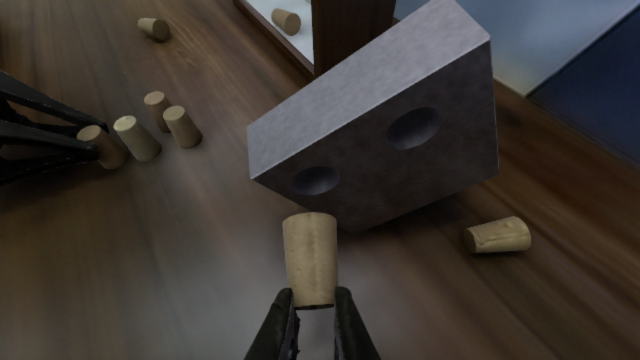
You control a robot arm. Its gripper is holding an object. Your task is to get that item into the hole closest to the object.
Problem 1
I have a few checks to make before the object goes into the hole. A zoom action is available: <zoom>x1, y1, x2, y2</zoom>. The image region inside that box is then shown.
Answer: <zoom>190, 150, 390, 350</zoom>
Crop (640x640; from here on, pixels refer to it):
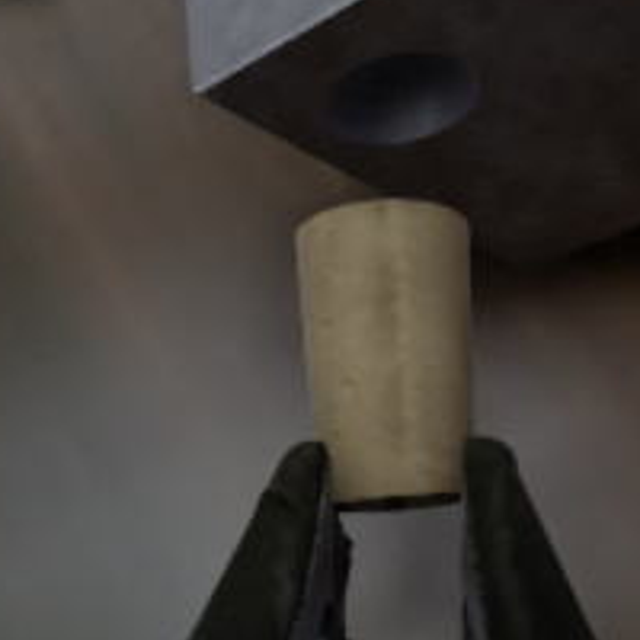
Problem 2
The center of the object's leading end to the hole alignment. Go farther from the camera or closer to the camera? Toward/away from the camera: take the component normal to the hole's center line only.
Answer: Farther
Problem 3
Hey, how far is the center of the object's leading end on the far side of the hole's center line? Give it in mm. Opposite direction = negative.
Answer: -2.0
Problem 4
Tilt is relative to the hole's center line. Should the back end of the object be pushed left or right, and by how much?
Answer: Right, 7°
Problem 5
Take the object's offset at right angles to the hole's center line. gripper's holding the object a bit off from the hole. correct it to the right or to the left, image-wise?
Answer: to the right
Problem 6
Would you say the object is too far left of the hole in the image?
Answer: Yes
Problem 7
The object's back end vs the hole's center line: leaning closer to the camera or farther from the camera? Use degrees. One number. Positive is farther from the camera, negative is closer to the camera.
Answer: 3
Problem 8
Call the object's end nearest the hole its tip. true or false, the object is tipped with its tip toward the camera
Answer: true
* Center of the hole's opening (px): (400, 102)
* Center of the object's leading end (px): (382, 232)
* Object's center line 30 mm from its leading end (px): (398, 500)
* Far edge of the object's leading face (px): (390, 261)
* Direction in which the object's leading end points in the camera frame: [-0.08, -0.86, 0.50]
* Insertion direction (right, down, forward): [-0.20, -0.82, 0.54]
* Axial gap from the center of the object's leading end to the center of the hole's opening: 19.4 mm
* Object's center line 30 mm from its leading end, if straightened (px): (432, 492)
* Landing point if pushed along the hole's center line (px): (357, 102)
